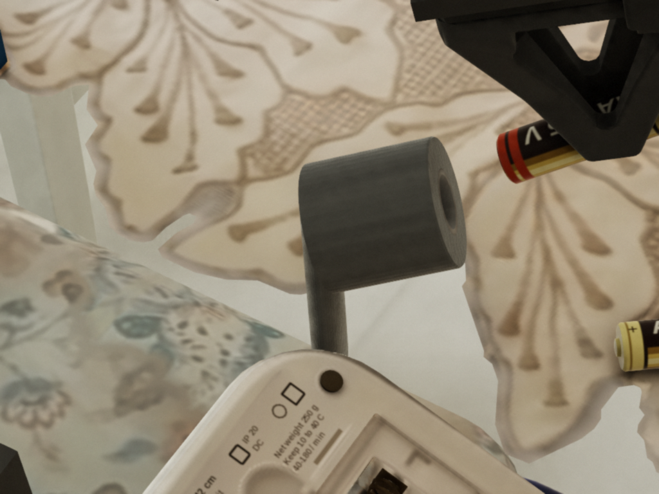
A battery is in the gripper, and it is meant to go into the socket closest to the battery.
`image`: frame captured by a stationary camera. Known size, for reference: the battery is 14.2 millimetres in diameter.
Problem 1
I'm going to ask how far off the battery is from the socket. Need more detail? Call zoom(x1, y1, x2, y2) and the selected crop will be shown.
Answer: zoom(370, 60, 640, 330)
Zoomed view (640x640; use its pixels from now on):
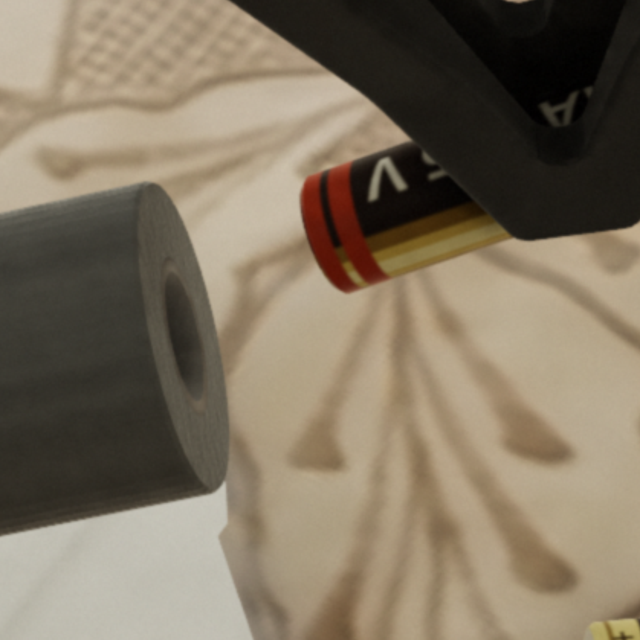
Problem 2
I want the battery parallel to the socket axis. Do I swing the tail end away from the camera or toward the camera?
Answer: Away
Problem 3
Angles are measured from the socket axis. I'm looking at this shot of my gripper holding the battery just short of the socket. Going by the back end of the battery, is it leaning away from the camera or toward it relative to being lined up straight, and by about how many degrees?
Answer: Toward the camera, 7°
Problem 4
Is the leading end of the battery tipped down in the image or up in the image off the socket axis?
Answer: Down
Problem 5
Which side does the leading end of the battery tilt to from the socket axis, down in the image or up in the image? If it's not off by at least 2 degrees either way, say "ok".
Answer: Down
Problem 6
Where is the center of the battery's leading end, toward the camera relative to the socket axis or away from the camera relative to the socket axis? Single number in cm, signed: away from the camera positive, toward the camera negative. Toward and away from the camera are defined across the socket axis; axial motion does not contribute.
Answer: -0.65
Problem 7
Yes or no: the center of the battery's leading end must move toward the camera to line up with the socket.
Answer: No
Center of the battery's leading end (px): [322, 237]
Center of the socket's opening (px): [184, 336]
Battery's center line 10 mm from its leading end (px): [403, 209]
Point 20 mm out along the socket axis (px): [352, 301]
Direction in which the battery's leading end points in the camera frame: [-0.88, 0.30, 0.37]
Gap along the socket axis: 1.94 cm
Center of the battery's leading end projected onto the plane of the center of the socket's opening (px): [158, 271]
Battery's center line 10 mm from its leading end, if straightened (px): [408, 218]
